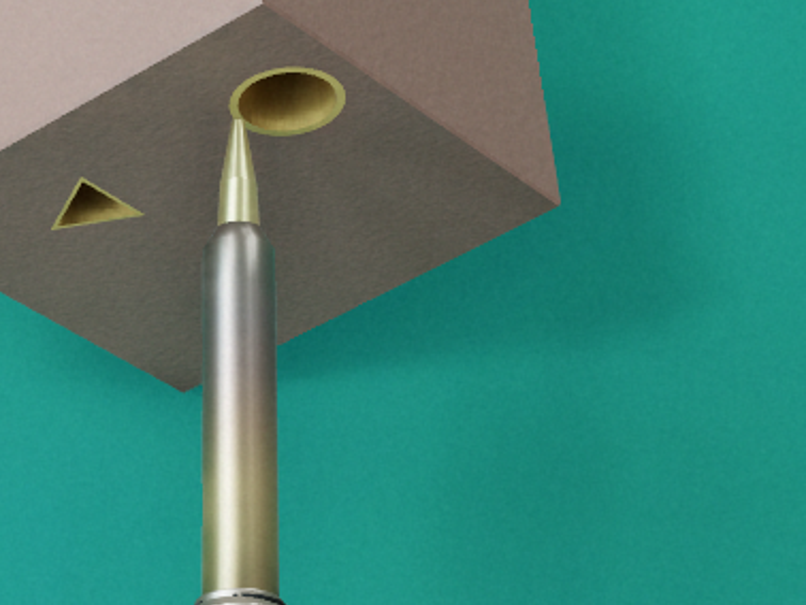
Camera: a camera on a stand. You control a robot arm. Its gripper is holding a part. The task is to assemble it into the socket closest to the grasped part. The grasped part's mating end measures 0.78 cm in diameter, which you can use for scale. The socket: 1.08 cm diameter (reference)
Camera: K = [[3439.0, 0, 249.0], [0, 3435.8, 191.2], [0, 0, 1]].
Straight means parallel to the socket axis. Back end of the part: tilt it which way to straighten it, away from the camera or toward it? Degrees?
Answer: Toward the camera, 6°
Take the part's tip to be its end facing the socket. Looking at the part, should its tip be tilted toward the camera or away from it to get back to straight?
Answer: away
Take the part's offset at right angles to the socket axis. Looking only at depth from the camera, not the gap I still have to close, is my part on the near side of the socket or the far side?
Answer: It's on the near side.
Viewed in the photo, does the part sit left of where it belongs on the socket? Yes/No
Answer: Yes
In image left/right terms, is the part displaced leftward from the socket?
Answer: Yes
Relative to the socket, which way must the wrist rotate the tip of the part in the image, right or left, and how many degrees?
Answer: Left, 5 degrees
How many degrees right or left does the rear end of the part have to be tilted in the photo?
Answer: 5° right.
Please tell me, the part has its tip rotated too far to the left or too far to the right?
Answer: Too far to the right.
